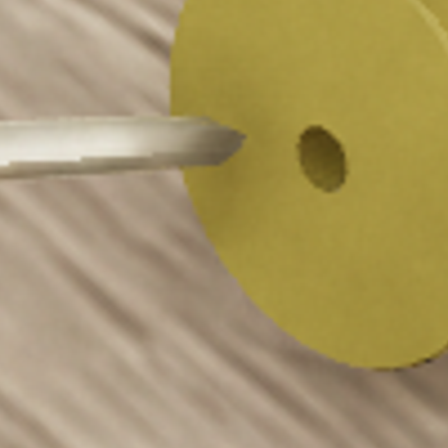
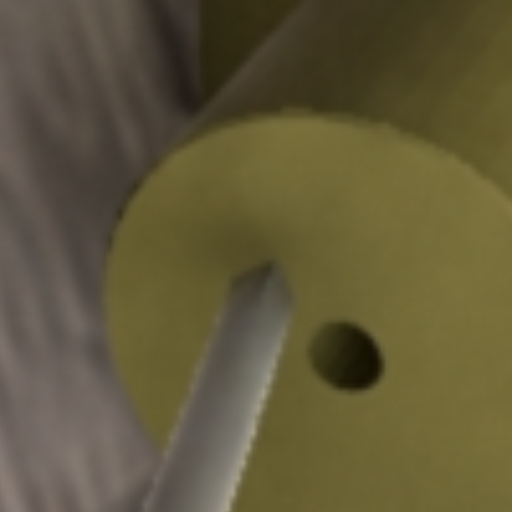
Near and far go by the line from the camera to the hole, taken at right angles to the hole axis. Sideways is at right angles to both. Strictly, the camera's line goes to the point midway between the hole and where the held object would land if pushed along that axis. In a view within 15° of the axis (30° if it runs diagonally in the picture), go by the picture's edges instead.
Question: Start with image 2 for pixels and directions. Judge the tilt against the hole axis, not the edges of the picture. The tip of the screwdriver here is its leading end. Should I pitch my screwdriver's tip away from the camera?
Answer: No.

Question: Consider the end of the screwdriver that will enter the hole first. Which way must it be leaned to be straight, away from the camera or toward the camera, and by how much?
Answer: Toward the camera, 16°

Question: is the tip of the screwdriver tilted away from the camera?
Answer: yes

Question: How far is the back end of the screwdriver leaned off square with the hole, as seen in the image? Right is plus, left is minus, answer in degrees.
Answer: 9°

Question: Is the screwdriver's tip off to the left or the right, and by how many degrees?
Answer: The left, 9°

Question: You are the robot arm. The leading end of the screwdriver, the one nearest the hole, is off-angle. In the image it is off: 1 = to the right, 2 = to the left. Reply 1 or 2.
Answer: 2

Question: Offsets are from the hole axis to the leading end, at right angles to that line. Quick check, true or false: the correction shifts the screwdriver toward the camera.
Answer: False

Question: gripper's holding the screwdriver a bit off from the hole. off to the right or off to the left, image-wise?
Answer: to the left

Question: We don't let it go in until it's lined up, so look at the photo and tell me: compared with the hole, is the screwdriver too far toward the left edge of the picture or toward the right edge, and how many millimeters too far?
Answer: Toward the left edge, 8.4 mm
